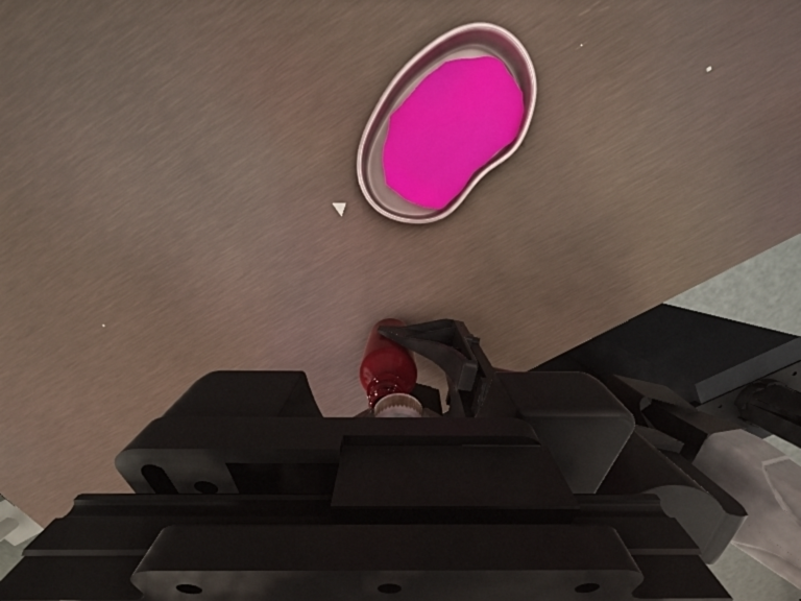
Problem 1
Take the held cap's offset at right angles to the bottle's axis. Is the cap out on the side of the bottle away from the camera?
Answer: No

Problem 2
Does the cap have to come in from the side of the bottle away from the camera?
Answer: No

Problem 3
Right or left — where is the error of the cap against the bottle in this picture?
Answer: Right

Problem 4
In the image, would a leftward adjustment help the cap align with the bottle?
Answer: Yes

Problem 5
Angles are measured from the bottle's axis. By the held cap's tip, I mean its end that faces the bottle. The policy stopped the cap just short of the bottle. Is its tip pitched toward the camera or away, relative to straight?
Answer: Its tip is pitched toward the camera.
